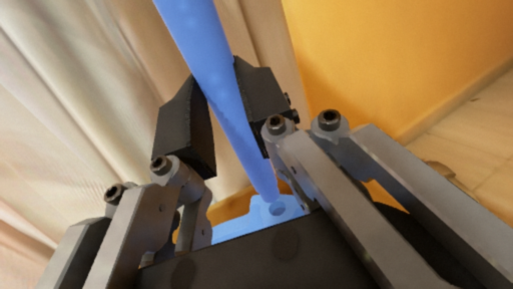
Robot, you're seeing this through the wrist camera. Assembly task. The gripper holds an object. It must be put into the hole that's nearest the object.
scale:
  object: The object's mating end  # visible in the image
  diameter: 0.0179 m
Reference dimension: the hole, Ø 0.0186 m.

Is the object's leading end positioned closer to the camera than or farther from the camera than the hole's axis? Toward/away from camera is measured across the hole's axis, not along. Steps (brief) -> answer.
Leading end at [270, 194], hole at [277, 208]
Gap along the axis ≈ 30.9 mm
Pushed straight in, it lands at [278, 213]
Its miss has a component of 5.2 px closer to the camera
Scale that way ≈ 0.8 px/mm
Offset = 5.2 / 0.8 = 6.5 mm
Final answer: Closer
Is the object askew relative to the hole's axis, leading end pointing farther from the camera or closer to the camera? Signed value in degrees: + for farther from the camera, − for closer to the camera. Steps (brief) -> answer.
Leading end at [270, 194]
50 mm back along its center line: [257, 165]
If it were straight, that would be at [253, 156]
The difference has a component of 8.3 px closer to the camera
At about 0.77 px/mm, that's 8.3 / 0.77 = 10.8 mm
Its top leans asin(10.8 / 50) = 12° that way, so its leading end points farther from the camera
Final answer: 12
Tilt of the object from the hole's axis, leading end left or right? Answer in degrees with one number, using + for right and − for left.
0
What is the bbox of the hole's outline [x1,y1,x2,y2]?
[268, 200, 285, 215]
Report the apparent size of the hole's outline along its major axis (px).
17
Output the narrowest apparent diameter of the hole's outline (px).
14
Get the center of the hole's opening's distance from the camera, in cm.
22.7 cm
